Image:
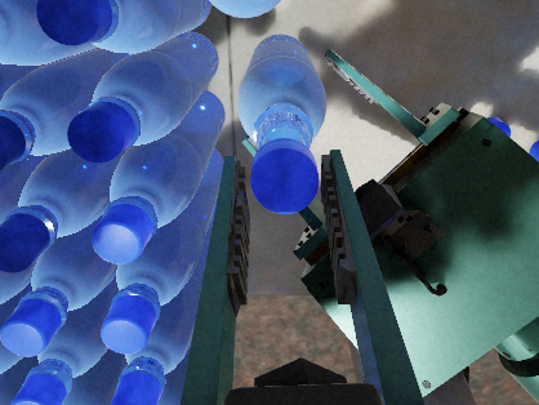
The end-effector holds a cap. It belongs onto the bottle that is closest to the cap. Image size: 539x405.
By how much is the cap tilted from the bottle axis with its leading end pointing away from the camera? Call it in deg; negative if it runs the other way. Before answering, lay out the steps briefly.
Leading end at (284, 169)
10 mm back along its center line: (284, 179)
If it were straight, that would be at (284, 182)
The difference has a component of 2.8 px towards the camera
At about 2.14 px/mm, that's 2.8 / 2.14 = 1.3 mm
Its back end leans asin(1.3 / 10) = 7° that way, so its leading end points away from the camera
Answer: 7
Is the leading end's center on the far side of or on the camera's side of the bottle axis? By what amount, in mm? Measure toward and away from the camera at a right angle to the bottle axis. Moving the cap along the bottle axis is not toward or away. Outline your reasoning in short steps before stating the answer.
Leading end at (284, 169), bottle at (283, 147)
Gap along the axis ≈ 11.0 mm
Pushed straight on, it lands at (283, 157)
Its miss has a component of 10.3 px away from the camera
Scale that way ≈ 1.92 px/mm
Offset = 10.3 / 1.92 = 5.4 mm
Answer: Far side, 5.4 mm
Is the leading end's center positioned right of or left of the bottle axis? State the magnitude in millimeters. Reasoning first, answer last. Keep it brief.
Leading end at (284, 169), bottle at (283, 147)
Gap along the axis ≈ 11.0 mm
Pushed straight on, it lands at (283, 157)
Its miss has a component of 0.4 px left
Scale that way ≈ 2.1 px/mm
Offset = 0.4 / 2.1 = 0.2 mm
Answer: Left, 0.2 mm
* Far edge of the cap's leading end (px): (285, 200)
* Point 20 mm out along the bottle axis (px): (284, 169)
